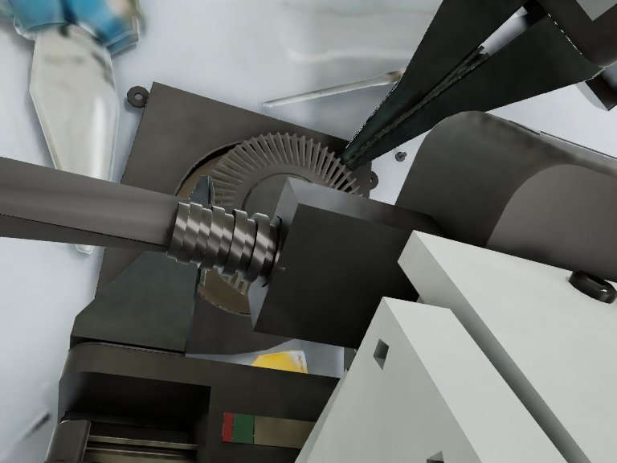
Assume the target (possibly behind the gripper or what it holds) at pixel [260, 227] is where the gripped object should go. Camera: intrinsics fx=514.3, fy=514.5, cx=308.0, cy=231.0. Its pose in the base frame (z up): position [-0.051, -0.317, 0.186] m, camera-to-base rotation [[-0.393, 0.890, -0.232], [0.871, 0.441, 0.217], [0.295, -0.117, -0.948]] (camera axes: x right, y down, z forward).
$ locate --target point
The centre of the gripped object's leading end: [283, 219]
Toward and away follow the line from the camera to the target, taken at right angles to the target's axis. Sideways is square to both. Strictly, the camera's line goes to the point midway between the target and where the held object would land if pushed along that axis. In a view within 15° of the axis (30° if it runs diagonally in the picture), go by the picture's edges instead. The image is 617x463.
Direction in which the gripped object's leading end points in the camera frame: [-0.31, 0.09, 0.95]
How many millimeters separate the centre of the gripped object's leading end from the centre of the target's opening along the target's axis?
Unclear when looking along the axis: about 0 to 14 mm. A side view would help.
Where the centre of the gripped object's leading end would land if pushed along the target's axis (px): [282, 219]
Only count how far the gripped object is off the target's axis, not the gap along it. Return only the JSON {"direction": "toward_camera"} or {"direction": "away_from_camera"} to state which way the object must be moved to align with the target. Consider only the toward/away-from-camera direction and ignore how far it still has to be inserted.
{"direction": "toward_camera"}
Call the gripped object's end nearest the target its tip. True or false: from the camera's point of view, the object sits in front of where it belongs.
False
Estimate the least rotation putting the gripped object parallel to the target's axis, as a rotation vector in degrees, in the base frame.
[1, -1, 0]
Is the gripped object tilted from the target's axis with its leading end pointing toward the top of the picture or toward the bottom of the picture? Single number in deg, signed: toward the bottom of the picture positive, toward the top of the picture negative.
-2
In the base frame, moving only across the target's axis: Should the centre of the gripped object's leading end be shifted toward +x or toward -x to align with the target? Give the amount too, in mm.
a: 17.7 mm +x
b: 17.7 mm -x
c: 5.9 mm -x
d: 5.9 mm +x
d
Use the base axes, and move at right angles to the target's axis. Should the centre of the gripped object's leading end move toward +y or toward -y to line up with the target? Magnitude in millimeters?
5.9 mm -y
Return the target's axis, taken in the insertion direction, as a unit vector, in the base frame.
[0.00, 0.00, -1.00]
